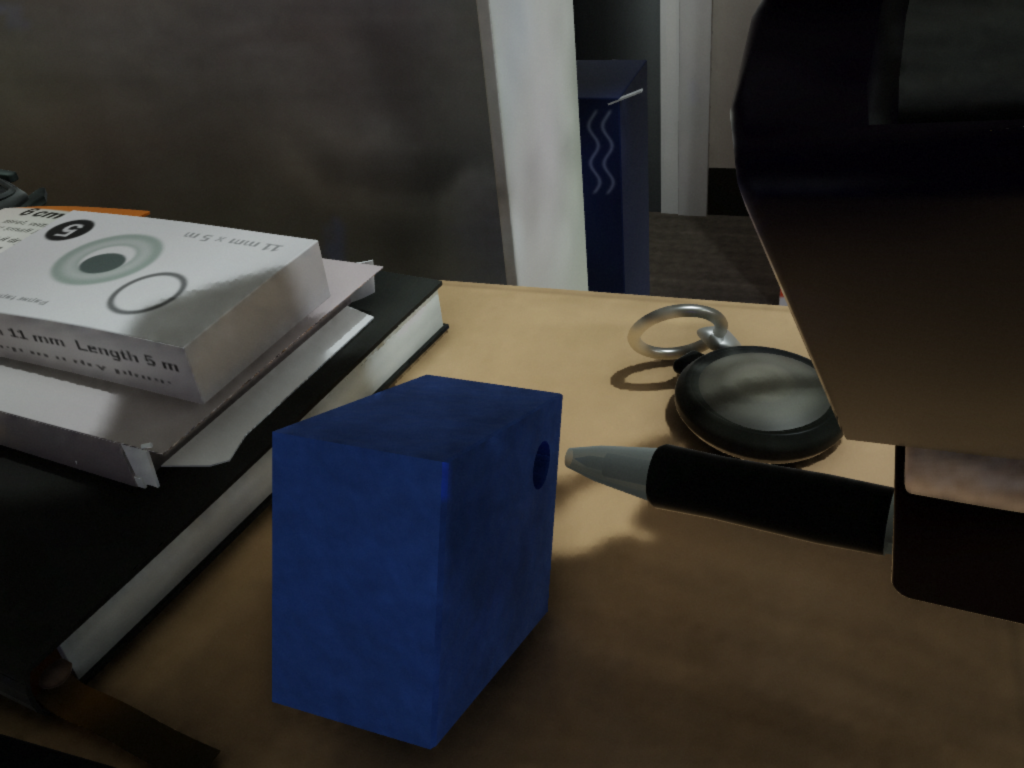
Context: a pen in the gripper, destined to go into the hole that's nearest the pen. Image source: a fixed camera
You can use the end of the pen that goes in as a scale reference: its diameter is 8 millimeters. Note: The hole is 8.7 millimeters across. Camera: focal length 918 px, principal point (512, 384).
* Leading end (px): (568, 457)
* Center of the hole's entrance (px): (541, 465)
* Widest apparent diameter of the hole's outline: 50 px
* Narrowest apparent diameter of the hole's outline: 15 px
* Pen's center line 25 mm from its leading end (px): (700, 483)
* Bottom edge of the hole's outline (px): (537, 489)
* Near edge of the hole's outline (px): (533, 464)
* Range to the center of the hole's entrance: 16.3 cm
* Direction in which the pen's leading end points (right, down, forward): [-0.87, -0.14, 0.47]
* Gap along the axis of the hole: 3 mm
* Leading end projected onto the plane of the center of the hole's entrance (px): (555, 455)

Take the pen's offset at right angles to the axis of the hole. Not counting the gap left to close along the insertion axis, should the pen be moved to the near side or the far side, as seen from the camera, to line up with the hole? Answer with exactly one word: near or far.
near

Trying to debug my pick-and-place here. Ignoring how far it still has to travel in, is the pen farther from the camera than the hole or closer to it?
Farther

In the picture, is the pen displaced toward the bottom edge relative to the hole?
No

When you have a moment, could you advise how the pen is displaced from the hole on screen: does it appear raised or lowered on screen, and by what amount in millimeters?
Raised, 2 mm

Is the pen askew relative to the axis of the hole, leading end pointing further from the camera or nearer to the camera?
Further

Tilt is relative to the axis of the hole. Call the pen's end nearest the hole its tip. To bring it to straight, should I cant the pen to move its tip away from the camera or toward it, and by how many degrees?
Tip toward the camera, 7°
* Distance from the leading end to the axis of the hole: 8 mm
